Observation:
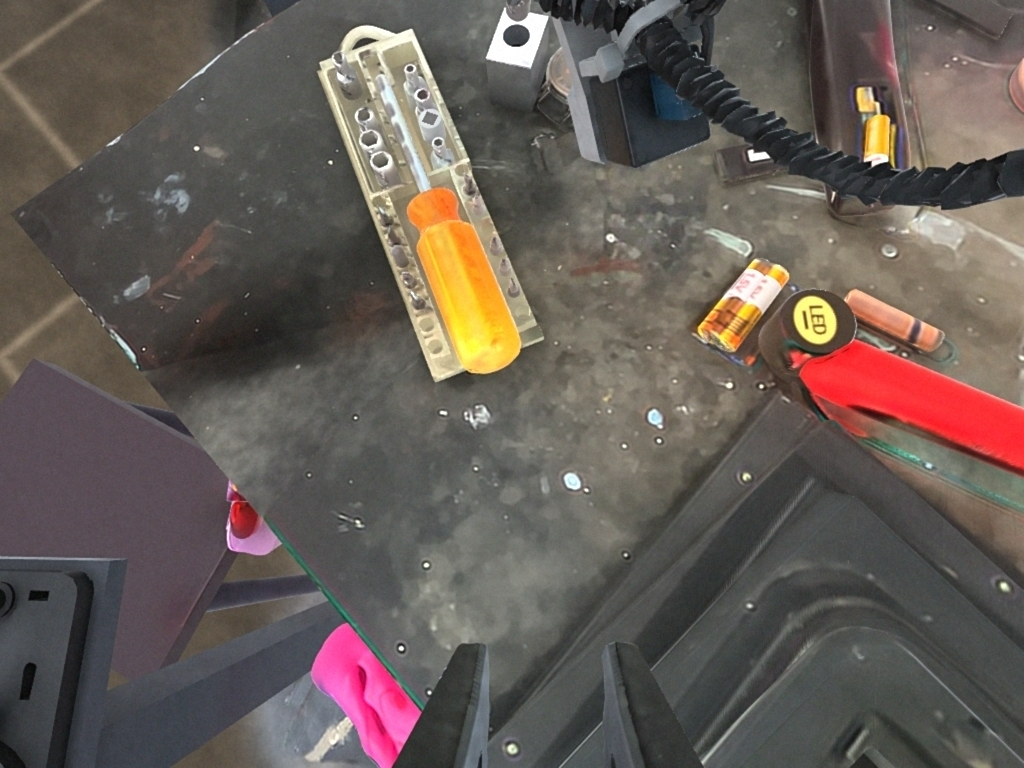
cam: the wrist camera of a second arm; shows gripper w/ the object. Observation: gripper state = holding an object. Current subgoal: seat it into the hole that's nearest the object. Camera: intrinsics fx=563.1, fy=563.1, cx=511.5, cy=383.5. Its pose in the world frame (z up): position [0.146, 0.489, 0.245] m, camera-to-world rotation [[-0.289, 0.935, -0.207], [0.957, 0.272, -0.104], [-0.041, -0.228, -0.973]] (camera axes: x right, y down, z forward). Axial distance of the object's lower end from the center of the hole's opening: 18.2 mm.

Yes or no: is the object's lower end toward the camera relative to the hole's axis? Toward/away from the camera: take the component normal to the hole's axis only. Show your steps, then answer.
Lower end at (517, 10), hole at (516, 35)
Gap along the axis ≈ 18.2 mm
Pushed straight in, it lands at (518, 40)
Its miss has a component of 4.4 px toward the camera
Scale that way ≈ 1.56 px/mm
Offset = 4.4 / 1.56 = 2.8 mm
So: yes

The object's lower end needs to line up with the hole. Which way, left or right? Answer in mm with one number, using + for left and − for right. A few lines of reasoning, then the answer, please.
Lower end at (517, 10), hole at (516, 35)
Gap along the axis ≈ 18.2 mm
Pushed straight in, it lands at (518, 40)
Its miss has a component of 1.9 px right
Scale that way ≈ 1.87 px/mm
Offset = 1.9 / 1.87 = 1.0 mm
So: 1.0

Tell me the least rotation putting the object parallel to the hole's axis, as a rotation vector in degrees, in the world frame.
[10, -12, 0]

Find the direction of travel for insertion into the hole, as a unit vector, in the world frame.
[0.00, 0.00, -1.00]

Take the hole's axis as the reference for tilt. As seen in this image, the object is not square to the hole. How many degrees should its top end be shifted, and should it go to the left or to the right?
6 degrees, to the left

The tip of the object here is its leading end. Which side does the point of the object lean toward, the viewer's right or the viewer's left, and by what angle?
The viewer's left, 6°

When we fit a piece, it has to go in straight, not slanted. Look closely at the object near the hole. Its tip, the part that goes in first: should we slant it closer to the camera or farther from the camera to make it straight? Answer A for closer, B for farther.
A

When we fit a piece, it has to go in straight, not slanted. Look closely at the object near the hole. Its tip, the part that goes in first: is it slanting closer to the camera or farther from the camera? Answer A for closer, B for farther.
B

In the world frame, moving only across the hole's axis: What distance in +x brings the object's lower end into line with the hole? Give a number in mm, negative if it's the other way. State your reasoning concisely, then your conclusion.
Move right ≈ -1.0 mm, along [-0.32, 0.95, 0.00]
Move away from the camera ≈ 2.8 mm, along [-0.95, -0.32, 0.00]
x: -1.0 × -0.32 + 2.8 × -0.95 = -2.3 mm
So: -2.3

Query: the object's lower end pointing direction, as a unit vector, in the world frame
[-0.21, -0.18, -0.96]

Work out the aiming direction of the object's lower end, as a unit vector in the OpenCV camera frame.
[-0.07, -0.03, 1.00]

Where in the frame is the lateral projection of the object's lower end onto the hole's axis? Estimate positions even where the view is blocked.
(515, 5)
